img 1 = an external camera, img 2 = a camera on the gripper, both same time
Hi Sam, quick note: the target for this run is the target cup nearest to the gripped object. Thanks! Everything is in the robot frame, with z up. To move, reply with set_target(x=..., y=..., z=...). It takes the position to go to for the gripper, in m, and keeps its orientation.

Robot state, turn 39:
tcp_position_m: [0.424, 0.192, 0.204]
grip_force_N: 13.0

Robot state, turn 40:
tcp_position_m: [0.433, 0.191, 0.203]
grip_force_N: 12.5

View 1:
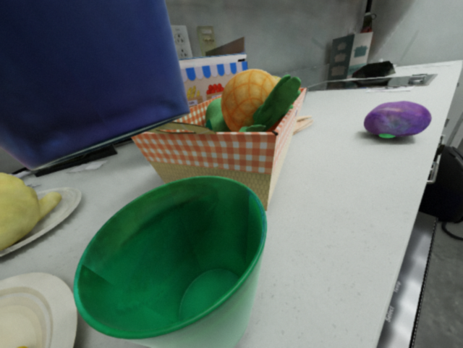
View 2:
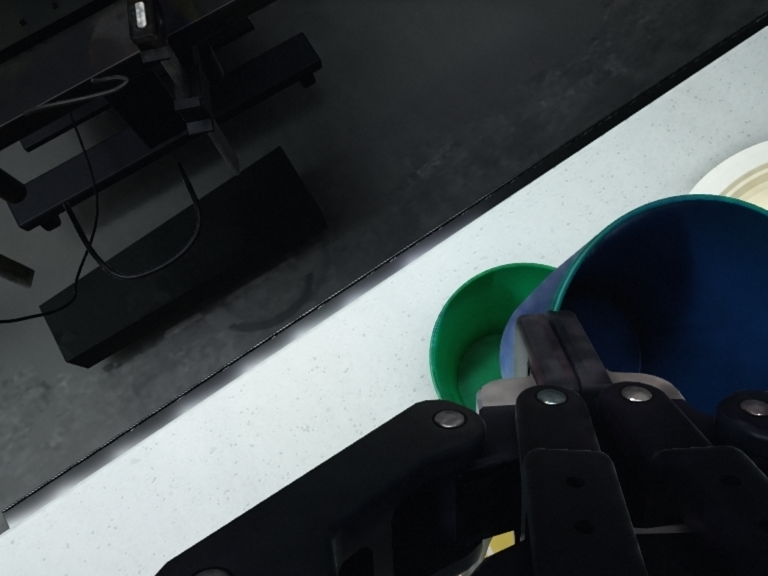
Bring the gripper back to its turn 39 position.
set_target(x=0.424, y=0.192, z=0.204)
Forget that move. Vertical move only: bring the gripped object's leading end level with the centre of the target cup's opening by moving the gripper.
set_target(x=0.433, y=0.191, z=0.164)
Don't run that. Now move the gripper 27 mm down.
set_target(x=0.433, y=0.191, z=0.176)
